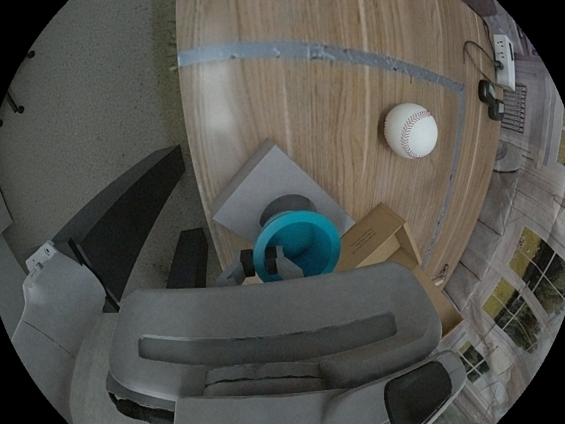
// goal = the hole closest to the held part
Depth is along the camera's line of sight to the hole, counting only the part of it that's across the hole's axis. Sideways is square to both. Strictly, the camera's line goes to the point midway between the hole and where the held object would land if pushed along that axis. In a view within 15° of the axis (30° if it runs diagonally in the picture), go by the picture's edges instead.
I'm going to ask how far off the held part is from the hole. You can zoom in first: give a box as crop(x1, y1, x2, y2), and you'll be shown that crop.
crop(210, 170, 340, 300)
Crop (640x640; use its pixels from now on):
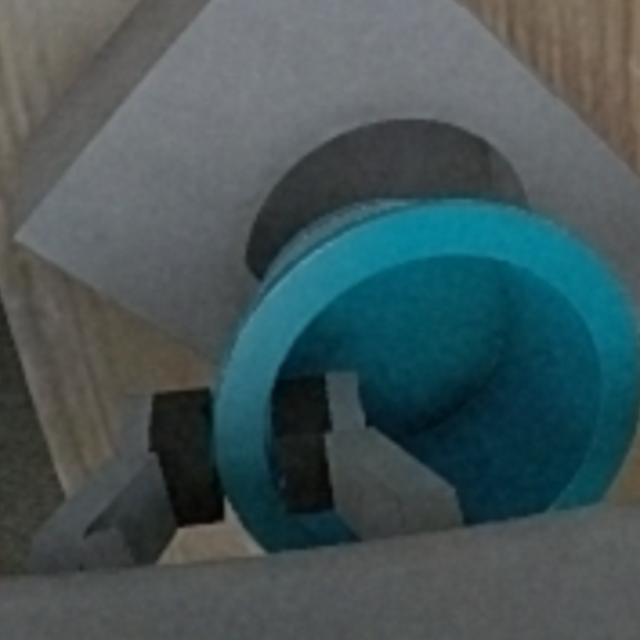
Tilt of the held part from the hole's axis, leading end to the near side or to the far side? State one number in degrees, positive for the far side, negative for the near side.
13
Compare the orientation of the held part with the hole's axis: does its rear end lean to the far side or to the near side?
Near side
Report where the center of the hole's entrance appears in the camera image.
(392,255)
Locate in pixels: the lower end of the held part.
(383,327)
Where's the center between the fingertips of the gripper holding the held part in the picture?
(245,406)
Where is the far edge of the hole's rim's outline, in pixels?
(440,356)
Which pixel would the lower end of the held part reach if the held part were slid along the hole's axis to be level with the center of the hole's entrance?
(360,276)
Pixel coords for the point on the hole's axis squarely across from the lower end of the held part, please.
(418,304)
